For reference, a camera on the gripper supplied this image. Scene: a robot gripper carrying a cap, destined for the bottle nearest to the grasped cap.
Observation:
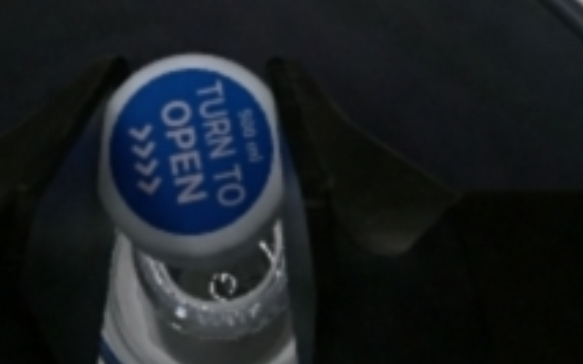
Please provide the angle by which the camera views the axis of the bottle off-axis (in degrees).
6
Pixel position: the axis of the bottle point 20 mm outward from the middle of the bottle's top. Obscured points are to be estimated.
[213, 214]
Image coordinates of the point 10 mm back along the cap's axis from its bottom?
[193, 156]
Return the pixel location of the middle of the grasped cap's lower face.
[197, 169]
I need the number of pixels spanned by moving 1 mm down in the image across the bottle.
6.5
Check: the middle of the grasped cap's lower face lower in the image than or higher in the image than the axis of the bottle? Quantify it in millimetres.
9.3 mm higher
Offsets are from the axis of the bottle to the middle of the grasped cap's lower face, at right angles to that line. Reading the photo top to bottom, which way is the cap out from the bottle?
Toward the top
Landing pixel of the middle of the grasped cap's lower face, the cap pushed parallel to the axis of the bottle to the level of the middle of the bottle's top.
[198, 171]
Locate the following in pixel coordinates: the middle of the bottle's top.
[216, 229]
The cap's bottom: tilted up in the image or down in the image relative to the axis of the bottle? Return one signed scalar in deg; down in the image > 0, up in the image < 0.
+1
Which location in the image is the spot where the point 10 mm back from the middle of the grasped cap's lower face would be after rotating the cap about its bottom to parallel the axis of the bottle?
[195, 157]
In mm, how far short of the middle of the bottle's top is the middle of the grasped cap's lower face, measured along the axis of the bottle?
Unclear from nearly end-on: about 0 to 8 mm. A side view would help.
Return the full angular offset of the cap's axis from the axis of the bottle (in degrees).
1
